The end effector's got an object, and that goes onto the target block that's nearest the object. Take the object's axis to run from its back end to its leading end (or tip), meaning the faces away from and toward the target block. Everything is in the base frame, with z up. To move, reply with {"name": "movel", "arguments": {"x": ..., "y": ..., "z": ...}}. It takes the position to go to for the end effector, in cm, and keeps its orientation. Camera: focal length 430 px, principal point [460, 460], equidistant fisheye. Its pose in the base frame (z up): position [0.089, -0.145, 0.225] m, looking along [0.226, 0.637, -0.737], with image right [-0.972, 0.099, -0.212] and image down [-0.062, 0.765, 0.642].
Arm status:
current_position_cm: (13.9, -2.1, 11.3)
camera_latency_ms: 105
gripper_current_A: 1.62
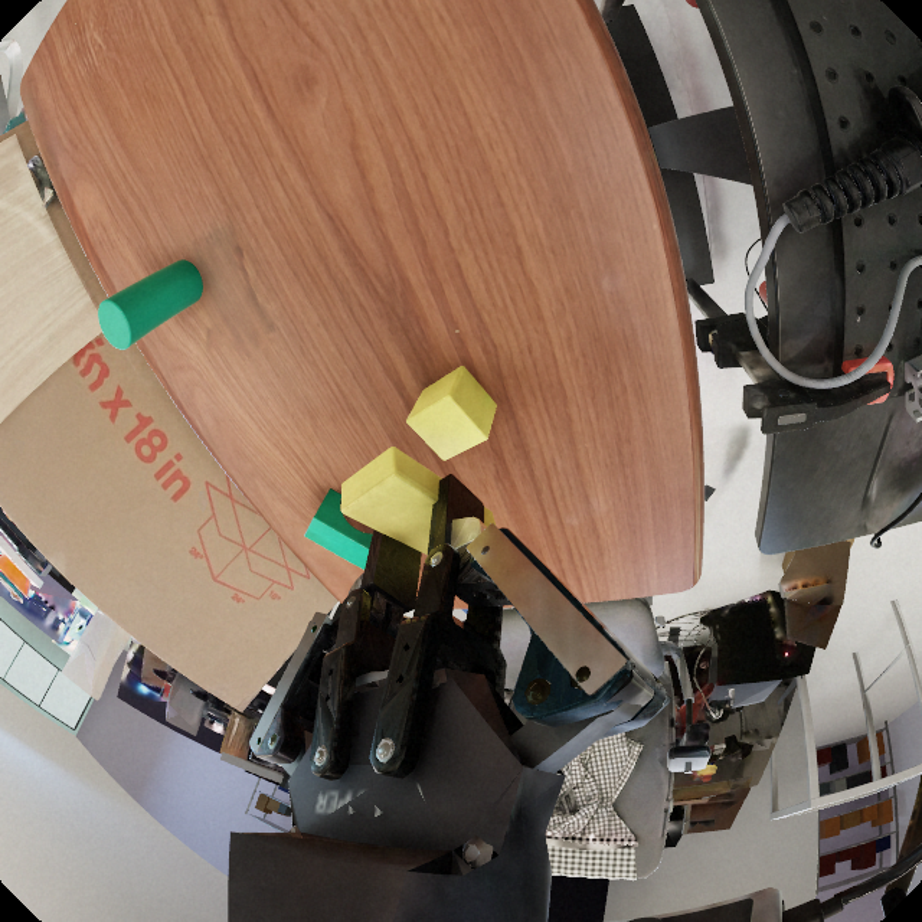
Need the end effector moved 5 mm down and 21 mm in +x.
{"name": "movel", "arguments": {"x": 16.0, "y": -2.1, "z": 10.8}}
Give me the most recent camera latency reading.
105 ms
